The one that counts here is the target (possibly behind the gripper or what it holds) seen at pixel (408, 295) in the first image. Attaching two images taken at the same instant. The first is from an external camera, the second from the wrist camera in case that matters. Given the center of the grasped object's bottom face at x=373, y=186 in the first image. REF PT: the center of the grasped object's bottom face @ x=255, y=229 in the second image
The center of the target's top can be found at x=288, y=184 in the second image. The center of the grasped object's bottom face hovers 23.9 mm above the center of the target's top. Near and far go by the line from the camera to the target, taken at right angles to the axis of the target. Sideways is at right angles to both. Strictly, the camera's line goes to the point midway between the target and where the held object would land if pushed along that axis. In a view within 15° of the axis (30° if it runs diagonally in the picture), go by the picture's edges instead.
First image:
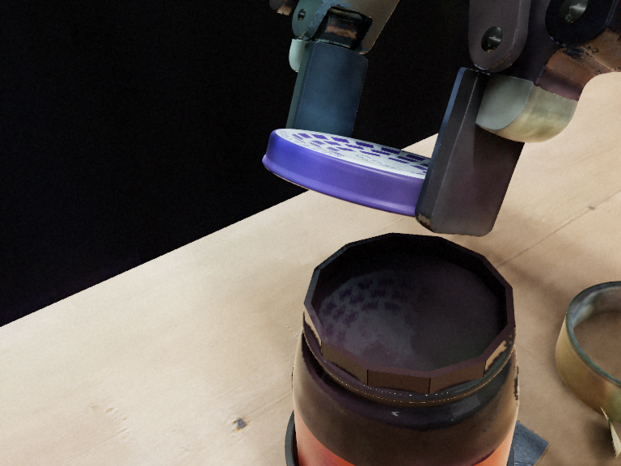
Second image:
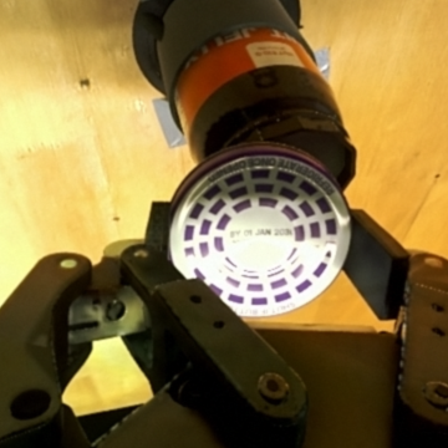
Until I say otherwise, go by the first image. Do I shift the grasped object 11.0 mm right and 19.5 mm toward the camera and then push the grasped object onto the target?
Not yet. Swing the grasped object's rear end 13° left and 24° toward the camera, pivoting on its leading end. Then make that move, and push it straight on.
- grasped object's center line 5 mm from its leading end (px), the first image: x=378, y=170
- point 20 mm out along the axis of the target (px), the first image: x=411, y=239
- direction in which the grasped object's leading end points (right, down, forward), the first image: [-0.22, 0.94, 0.25]
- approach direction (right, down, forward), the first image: [0.05, 0.80, 0.60]
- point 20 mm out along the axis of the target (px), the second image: x=306, y=220
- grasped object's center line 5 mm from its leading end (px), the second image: x=257, y=235
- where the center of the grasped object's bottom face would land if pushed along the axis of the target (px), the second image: x=238, y=183
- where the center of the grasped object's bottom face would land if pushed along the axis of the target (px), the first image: x=373, y=250
